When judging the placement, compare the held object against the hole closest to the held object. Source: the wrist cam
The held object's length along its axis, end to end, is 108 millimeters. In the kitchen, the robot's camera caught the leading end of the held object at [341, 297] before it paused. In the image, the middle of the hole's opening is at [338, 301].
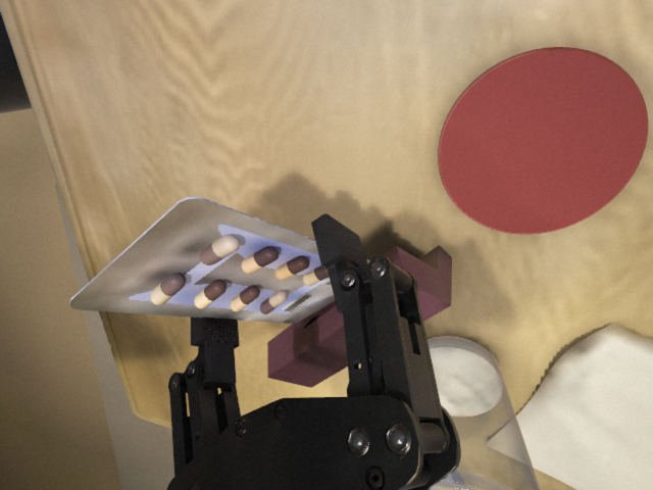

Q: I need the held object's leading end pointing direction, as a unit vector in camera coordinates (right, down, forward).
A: [0.56, 0.21, 0.80]
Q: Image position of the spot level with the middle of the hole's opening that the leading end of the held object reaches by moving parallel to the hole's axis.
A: [353, 302]
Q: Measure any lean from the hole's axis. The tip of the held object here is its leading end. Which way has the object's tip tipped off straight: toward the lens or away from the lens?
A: Away from the lens, by 20°.
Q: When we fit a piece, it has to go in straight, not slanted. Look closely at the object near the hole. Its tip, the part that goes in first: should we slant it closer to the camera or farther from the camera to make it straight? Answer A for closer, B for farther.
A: A
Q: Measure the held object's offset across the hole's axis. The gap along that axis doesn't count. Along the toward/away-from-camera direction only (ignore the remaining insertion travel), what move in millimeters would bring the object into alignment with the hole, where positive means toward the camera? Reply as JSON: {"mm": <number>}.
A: {"mm": -11.2}
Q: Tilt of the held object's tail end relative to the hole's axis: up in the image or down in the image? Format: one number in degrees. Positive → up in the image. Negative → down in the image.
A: -7
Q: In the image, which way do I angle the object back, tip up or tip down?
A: Tip down
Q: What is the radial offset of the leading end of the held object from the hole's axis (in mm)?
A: 11.4 mm
